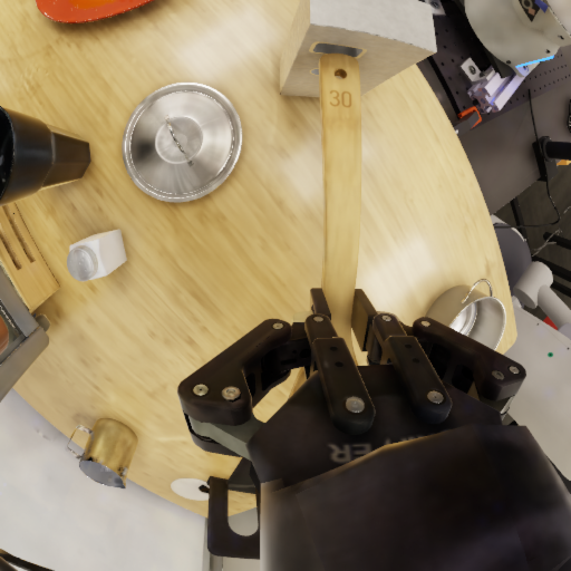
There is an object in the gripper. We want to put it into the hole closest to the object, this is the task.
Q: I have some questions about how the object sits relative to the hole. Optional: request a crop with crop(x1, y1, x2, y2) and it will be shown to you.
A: crop(250, 30, 420, 200)
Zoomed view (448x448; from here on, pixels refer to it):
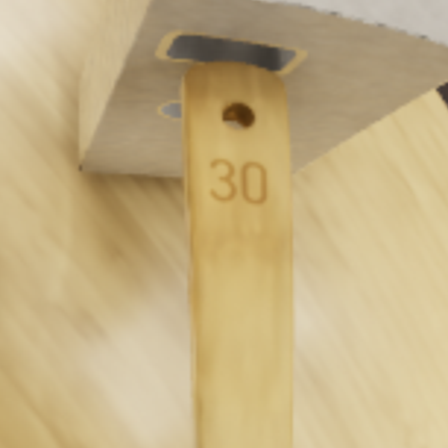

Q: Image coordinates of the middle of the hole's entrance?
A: [231, 53]

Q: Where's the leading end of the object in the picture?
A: [231, 68]

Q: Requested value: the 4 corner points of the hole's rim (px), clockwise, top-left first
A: [177, 32], [300, 51], [278, 73], [163, 57]

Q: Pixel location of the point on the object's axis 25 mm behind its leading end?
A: [235, 153]

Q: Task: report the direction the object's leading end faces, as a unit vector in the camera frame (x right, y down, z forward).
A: [0.01, -0.98, -0.22]

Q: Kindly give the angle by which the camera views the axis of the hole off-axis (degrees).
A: 64

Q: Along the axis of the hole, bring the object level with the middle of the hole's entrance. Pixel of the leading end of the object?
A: [231, 59]

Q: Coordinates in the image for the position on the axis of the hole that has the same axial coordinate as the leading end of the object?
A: [231, 61]

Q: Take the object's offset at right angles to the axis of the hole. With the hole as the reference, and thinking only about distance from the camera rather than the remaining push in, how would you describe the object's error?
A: Further from the camera than the target

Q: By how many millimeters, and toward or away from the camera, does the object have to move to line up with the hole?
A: 4 mm toward the camera.

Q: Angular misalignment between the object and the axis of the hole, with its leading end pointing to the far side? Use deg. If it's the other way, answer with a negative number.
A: +8

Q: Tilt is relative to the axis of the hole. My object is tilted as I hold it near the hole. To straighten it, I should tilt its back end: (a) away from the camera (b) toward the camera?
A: a

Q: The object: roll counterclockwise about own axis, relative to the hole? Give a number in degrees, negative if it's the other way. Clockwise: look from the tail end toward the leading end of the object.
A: +7

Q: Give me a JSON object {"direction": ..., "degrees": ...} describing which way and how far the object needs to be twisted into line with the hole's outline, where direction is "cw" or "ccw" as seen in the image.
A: {"direction": "cw", "degrees": 7}
